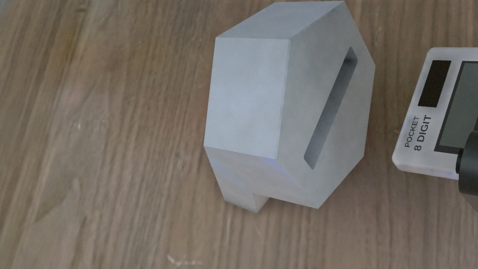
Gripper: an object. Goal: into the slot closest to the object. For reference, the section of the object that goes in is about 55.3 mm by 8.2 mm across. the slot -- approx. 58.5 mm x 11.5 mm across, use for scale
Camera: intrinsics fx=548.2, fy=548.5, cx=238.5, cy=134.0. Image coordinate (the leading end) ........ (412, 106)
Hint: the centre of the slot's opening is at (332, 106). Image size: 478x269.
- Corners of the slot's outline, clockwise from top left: (350, 44), (358, 60), (313, 170), (302, 157)
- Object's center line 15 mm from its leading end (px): (448, 109)
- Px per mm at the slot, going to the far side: 1.1
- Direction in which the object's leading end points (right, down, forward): [-0.75, -0.11, 0.66]
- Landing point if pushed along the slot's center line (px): (341, 99)
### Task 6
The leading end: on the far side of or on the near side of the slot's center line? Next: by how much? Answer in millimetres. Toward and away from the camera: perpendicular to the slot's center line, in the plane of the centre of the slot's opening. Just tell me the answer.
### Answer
8 mm to the far side
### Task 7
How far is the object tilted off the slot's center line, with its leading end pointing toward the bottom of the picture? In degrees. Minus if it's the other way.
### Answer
1
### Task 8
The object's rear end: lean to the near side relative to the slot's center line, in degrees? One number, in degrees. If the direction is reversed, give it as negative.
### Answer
4
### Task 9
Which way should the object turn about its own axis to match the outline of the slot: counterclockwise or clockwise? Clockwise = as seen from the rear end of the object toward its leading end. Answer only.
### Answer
Clockwise
